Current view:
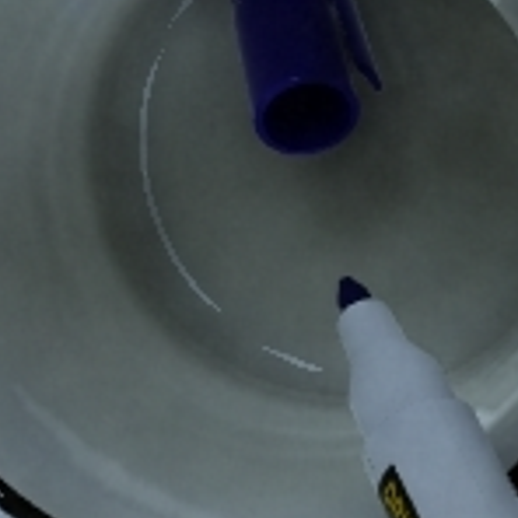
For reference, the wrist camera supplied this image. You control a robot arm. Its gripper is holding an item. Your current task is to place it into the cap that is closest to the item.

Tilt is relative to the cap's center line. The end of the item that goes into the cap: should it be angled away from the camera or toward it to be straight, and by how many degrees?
Toward the camera, 2°
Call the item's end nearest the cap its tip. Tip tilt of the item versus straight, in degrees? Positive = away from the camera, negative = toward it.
+2°
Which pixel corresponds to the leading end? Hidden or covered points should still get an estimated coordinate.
[344, 279]
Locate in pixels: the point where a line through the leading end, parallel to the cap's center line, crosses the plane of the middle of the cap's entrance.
[301, 109]
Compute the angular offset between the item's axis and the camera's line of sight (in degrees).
49
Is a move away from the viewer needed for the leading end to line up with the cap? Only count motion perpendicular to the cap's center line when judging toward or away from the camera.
Yes
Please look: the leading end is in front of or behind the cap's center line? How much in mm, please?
1.9 mm in front
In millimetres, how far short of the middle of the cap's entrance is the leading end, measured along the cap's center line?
33.3 mm
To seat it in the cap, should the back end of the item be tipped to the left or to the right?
left
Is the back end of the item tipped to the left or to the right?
right
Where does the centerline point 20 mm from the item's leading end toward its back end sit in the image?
[396, 388]
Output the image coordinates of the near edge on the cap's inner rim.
[299, 84]
